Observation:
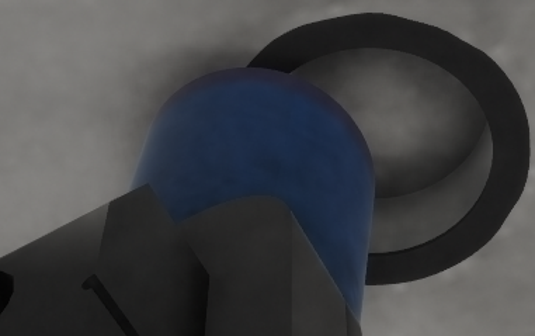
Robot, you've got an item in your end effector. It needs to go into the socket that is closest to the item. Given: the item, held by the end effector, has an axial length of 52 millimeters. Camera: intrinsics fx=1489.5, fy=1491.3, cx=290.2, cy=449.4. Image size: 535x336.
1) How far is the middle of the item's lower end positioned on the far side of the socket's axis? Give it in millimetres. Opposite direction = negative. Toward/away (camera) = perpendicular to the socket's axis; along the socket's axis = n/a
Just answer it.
-0.4
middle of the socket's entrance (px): (369, 156)
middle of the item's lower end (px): (260, 172)
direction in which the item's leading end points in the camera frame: [0.10, -0.66, 0.74]
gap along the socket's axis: 4.8 mm
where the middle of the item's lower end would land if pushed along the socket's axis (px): (266, 136)
